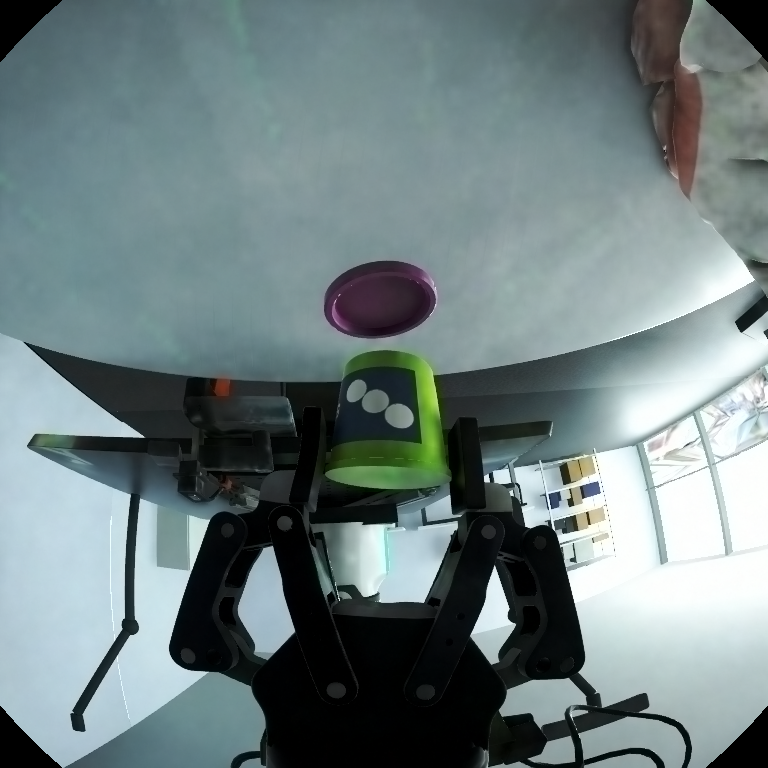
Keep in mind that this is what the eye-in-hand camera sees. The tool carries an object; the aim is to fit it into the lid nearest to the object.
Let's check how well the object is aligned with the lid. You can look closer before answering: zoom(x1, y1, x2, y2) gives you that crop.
zoom(230, 200, 540, 510)
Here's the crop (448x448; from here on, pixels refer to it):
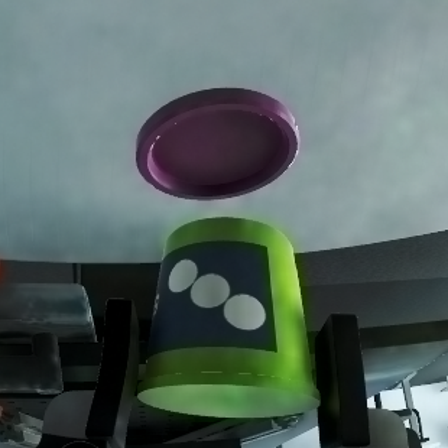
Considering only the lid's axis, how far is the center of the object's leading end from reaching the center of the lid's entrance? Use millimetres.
26 mm
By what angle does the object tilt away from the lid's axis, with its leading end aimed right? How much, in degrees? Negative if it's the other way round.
8
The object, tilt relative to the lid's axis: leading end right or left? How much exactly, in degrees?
8° right
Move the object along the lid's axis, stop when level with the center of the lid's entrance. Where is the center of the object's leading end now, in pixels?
[219, 176]
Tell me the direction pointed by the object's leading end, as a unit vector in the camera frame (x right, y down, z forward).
[0.04, -0.89, 0.45]
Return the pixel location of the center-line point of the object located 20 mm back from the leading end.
[225, 310]
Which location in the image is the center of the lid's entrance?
[219, 158]
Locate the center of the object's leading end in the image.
[228, 247]
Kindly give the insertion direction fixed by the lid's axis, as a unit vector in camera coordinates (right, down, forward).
[-0.10, -0.89, 0.44]
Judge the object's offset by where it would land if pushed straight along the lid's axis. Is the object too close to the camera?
No.
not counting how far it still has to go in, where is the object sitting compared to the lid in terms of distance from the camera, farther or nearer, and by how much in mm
farther, 10 mm
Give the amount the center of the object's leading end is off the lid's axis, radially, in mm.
10
